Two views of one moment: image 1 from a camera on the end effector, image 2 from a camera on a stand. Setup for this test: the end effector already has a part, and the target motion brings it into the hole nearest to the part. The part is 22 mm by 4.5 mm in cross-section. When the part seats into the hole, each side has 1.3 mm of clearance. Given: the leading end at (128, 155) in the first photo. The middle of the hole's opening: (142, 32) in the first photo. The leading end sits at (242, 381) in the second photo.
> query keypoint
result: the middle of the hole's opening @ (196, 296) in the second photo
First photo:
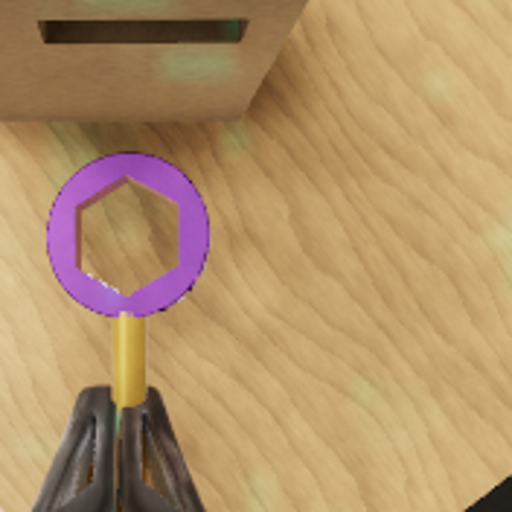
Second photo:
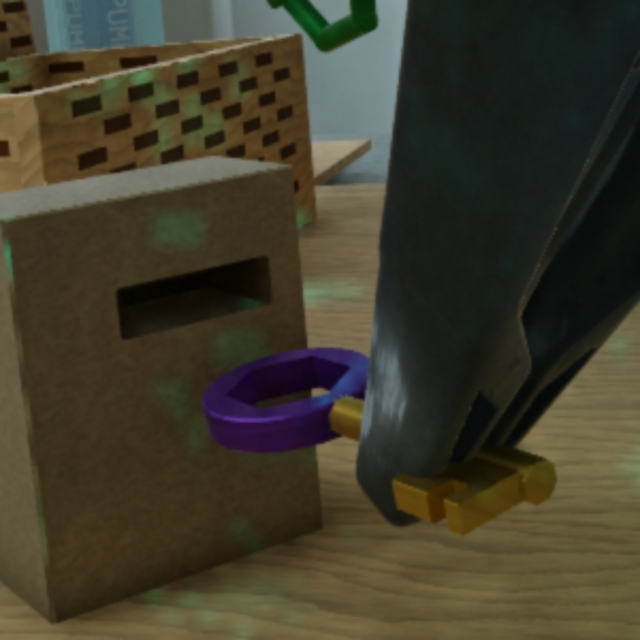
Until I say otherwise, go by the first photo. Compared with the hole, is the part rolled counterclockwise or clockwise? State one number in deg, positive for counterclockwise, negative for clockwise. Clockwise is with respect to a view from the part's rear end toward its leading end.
8

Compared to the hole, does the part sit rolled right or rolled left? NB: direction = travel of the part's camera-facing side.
left

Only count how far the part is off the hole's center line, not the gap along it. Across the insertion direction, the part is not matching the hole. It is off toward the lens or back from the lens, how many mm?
Back from the lens, 9 mm.

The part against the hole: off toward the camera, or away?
away

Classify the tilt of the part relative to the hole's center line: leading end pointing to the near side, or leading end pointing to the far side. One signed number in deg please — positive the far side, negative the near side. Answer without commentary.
1

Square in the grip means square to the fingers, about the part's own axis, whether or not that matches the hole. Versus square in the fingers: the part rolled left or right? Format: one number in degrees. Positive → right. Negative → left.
-7
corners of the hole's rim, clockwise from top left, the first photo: (36, 20), (250, 18), (240, 42), (43, 44)
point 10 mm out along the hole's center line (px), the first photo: (141, 117)
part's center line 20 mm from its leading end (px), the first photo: (128, 304)
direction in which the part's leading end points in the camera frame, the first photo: [0.00, -1.00, -0.06]
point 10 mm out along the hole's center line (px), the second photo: (235, 308)
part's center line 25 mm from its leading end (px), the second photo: (361, 422)
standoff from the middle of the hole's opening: 13 mm
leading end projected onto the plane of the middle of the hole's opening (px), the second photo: (193, 362)
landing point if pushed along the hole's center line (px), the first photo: (129, 59)
